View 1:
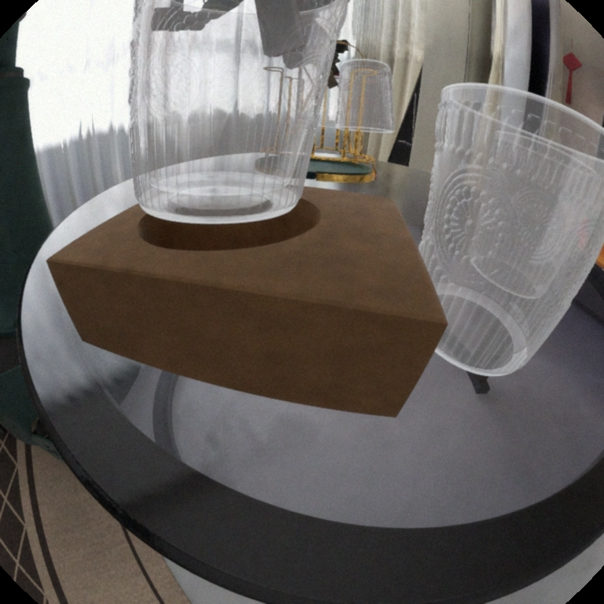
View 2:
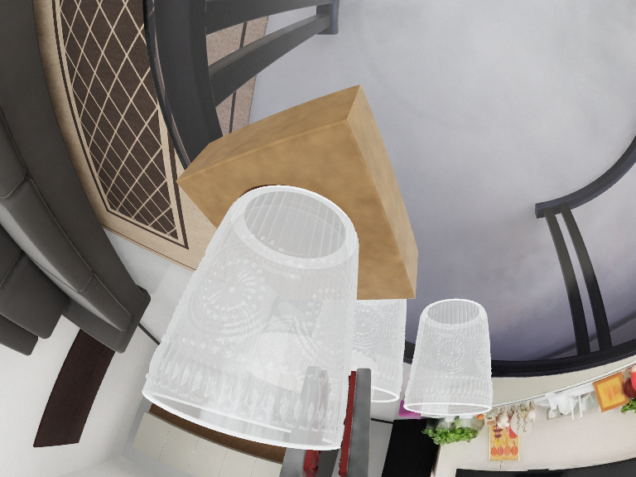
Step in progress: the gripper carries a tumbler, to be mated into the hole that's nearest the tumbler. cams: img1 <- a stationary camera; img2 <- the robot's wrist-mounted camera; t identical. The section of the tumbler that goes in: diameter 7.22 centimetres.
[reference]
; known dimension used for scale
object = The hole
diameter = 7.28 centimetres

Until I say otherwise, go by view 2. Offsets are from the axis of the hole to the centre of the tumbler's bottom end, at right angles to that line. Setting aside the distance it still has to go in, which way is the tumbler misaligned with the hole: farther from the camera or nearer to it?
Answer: Nearer

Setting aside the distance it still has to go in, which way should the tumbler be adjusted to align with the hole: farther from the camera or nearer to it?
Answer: Farther

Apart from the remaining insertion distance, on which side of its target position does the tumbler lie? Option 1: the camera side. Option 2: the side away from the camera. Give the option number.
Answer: 1

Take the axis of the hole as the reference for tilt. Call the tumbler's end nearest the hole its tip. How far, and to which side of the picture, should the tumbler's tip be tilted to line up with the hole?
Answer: 5° to the right

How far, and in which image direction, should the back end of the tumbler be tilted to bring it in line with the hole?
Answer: 5° to the left
